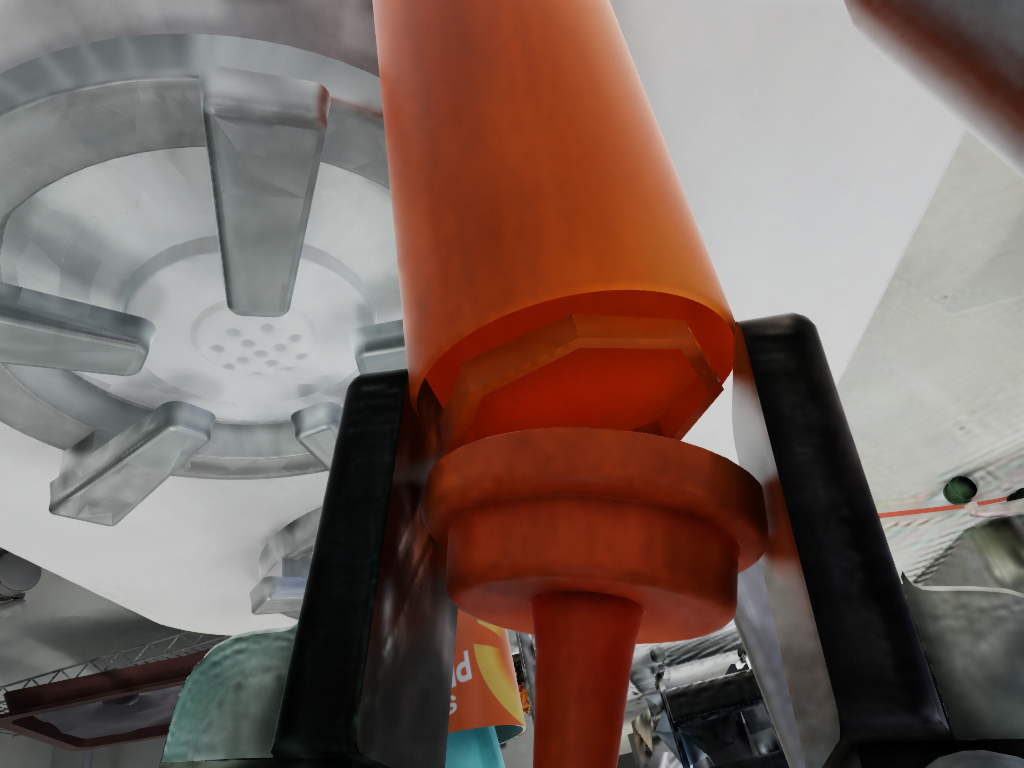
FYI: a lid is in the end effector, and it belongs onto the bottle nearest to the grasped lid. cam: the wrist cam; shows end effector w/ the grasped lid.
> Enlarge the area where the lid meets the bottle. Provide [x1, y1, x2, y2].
[210, 158, 820, 768]
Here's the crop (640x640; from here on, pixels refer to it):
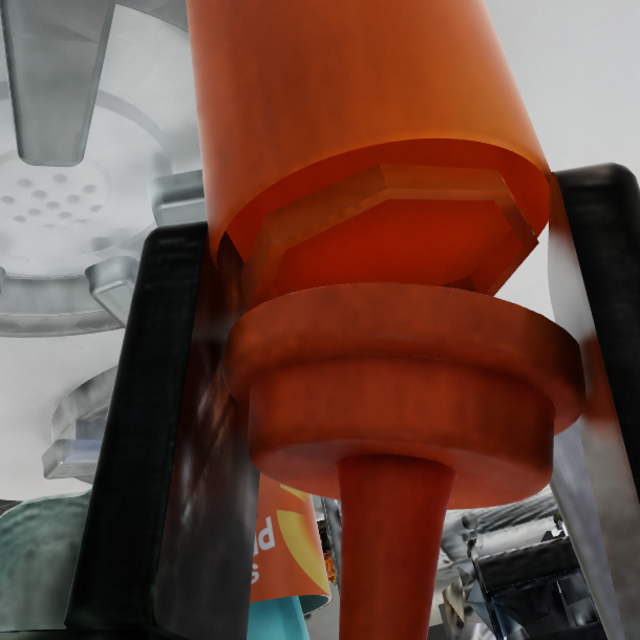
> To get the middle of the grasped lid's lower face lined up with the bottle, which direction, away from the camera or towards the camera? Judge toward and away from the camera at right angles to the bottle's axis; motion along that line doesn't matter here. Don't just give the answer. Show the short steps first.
Leading end at (399, 357), bottle at (392, 279)
Gap along the axis ≈ 5.7 mm
Pushed straight on, it lands at (385, 309)
Its miss has a component of 26.9 px away from the camera
Scale that way ≈ 4.6 px/mm
Offset = 26.9 / 4.6 = 5.8 mm
=> towards
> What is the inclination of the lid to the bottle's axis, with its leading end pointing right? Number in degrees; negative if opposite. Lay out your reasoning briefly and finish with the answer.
Leading end at (399, 357)
20 mm back along its center line: (397, 572)
If it were straight, that would be at (461, 566)
The difference has a component of 63.0 px left
At about 11.56 px/mm, that's 63.0 / 11.56 = 5.4 mm
Its tail end leans asin(5.4 / 20) = 16° that way, so its leading end points right
=> 16
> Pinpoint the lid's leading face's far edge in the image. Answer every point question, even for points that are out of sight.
(417, 415)
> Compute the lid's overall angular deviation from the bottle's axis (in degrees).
16
